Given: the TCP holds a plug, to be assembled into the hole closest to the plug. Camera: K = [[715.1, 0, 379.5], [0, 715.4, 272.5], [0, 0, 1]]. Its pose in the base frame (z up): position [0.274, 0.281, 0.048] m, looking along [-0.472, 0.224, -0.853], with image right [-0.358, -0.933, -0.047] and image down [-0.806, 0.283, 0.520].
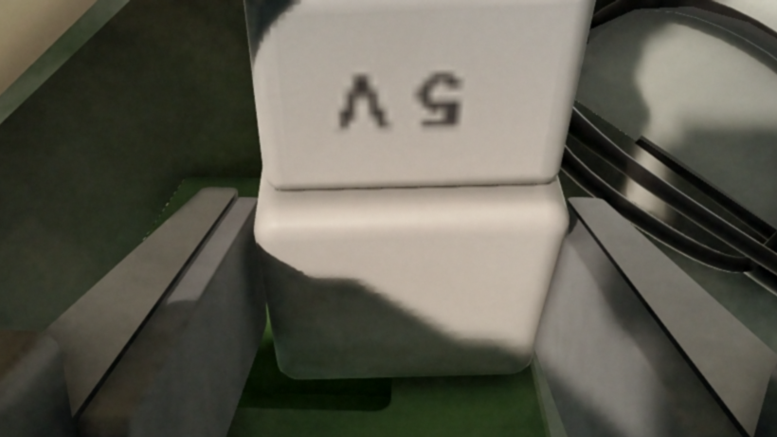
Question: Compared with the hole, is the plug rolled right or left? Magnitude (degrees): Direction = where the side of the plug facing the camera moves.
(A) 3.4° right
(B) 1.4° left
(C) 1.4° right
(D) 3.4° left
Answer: A
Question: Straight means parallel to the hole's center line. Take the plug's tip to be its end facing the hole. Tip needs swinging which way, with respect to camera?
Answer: Toward the camera.
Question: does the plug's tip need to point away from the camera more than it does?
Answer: no
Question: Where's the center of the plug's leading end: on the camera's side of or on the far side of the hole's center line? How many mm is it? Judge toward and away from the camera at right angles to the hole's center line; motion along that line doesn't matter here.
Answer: far side, 1 mm
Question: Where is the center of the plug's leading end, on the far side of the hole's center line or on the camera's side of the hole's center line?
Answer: far side
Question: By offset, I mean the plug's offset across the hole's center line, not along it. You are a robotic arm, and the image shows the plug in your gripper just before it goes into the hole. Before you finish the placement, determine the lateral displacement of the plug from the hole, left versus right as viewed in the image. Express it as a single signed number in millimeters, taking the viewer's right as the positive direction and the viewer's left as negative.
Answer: +19 mm
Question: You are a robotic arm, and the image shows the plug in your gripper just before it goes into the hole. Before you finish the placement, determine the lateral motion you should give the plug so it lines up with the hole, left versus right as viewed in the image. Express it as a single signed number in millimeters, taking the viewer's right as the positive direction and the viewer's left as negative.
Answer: -19 mm
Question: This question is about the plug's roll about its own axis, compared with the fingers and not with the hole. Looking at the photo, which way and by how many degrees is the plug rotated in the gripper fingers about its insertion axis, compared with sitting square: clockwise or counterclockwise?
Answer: counterclockwise, 2.8°
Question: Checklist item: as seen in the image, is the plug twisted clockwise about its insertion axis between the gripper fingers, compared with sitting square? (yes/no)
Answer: No
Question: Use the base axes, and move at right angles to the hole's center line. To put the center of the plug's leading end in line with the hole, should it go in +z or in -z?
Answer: +z
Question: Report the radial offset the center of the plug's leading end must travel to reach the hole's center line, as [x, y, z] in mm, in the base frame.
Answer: [6.9, 18.0, 3.1]
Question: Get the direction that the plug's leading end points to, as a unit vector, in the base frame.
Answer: [-0.90, 0.34, -0.28]
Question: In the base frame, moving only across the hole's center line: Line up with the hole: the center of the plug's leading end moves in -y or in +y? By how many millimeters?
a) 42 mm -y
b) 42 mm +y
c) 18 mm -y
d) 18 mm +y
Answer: d
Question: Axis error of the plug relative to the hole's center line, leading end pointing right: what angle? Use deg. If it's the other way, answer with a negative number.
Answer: +2.0
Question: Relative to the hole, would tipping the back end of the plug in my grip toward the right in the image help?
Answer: Yes
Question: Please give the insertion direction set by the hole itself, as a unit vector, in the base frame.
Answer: [-0.93, 0.36, 0.00]
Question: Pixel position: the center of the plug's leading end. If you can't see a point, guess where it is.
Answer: (401, 314)
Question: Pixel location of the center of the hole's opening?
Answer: (265, 346)
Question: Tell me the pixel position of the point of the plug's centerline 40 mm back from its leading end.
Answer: (405, 65)
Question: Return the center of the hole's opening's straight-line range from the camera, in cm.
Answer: 10.4 cm
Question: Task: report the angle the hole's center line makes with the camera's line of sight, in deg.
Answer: 53.3°
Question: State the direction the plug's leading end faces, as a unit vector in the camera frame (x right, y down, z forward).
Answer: [0.01, 0.67, 0.74]
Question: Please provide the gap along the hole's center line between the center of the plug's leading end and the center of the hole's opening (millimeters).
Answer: 4 mm
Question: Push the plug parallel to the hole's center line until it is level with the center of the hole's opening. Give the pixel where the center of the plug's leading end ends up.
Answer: (401, 336)
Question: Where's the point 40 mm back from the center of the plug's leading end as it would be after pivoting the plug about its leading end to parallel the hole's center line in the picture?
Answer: (407, 23)
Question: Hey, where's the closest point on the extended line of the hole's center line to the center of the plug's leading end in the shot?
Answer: (263, 323)
